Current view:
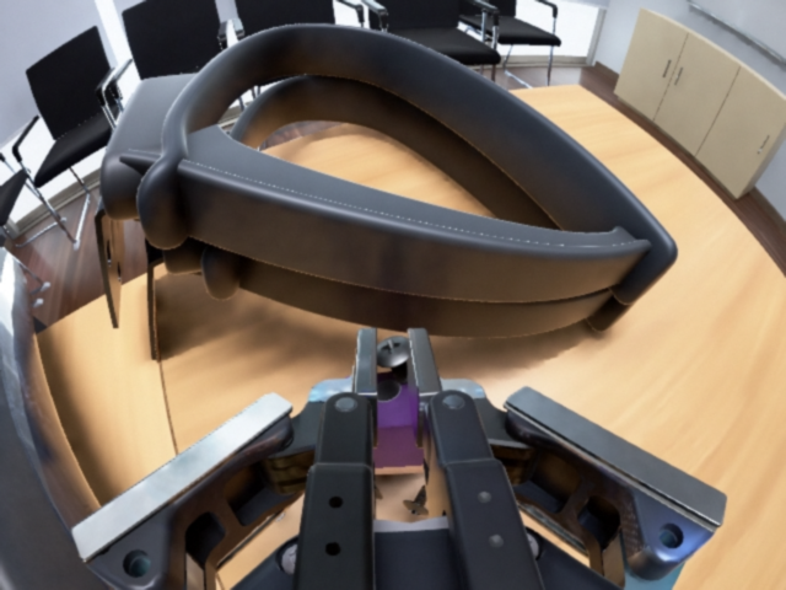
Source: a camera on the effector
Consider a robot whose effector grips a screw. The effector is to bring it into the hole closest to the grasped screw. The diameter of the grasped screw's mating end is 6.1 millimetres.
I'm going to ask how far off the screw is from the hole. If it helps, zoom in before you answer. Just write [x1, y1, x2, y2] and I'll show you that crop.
[310, 290, 440, 420]
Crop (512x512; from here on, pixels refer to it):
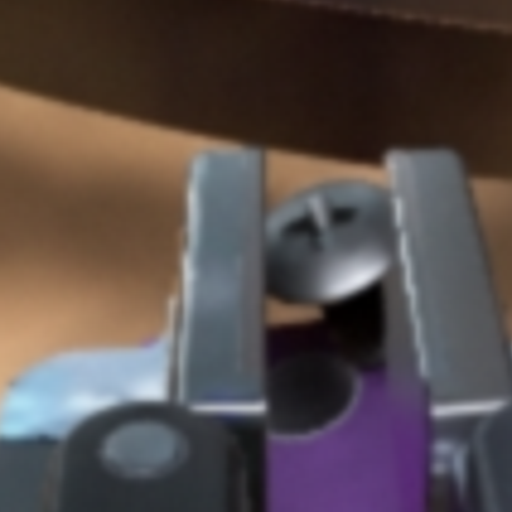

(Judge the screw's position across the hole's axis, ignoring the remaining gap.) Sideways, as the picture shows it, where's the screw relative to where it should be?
Too far right

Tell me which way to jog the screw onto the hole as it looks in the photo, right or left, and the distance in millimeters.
Left, 7.9 millimeters

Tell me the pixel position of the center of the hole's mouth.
(303, 394)

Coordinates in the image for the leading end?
(373, 351)

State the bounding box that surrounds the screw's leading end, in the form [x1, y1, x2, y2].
[343, 327, 404, 376]

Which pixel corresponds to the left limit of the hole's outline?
(251, 415)

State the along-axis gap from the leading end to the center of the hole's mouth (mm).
2.1 mm

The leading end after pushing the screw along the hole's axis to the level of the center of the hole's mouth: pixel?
(379, 366)

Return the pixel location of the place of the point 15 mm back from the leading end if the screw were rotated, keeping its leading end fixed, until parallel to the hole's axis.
(330, 238)
